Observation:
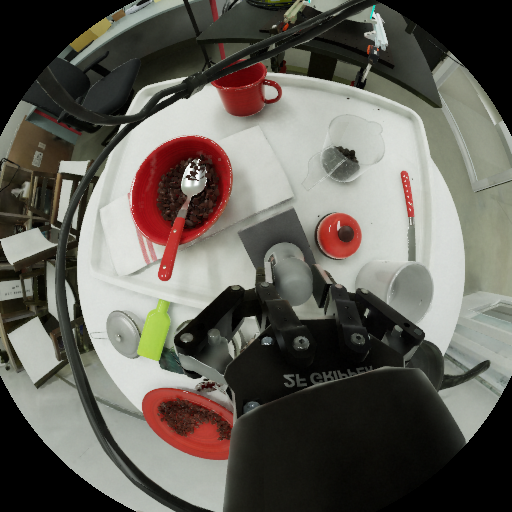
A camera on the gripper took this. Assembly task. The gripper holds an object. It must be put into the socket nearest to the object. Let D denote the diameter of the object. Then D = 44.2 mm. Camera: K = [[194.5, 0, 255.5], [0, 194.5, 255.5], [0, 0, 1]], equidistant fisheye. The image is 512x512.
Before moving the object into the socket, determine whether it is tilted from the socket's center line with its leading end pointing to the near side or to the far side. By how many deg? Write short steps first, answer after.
If it were straight, the object would be seen about 21° from end-on
It's seen about 21° from end-on
Its back end leans 21 - 21 = 0°
Answer: 0°
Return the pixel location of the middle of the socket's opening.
(284, 261)
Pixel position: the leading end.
(284, 261)
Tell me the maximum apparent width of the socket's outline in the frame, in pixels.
40
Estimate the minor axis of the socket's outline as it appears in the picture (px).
37
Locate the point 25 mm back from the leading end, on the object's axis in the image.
(287, 270)
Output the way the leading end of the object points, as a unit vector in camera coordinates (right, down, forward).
[0.00, -0.31, 0.95]
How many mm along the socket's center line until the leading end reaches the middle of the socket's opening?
Hard to tell from this far: probably 0 to 10 mm. A closer look would help.
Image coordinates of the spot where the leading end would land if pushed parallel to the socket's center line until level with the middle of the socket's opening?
(283, 259)
